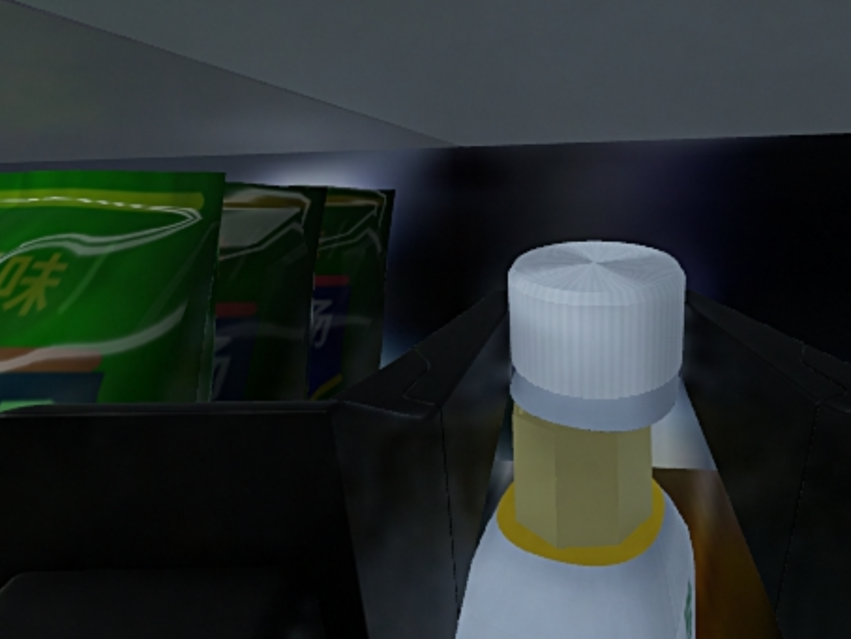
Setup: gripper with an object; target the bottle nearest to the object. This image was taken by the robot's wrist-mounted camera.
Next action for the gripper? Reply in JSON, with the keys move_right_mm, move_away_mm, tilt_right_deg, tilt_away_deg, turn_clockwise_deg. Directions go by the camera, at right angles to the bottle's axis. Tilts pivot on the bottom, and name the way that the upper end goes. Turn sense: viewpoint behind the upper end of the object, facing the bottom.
{"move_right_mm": -3.5, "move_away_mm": 0.3, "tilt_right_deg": -1, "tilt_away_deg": 10, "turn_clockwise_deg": 0}

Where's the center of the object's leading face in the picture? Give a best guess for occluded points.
(595, 376)

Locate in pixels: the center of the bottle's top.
(580, 399)

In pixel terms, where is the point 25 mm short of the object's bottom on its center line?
(595, 269)

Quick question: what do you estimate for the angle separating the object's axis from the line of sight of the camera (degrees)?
59 deg

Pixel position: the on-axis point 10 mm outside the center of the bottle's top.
(579, 355)

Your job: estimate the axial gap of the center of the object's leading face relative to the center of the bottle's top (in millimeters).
5 mm

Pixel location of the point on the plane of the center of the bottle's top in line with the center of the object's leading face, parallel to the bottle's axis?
(596, 399)
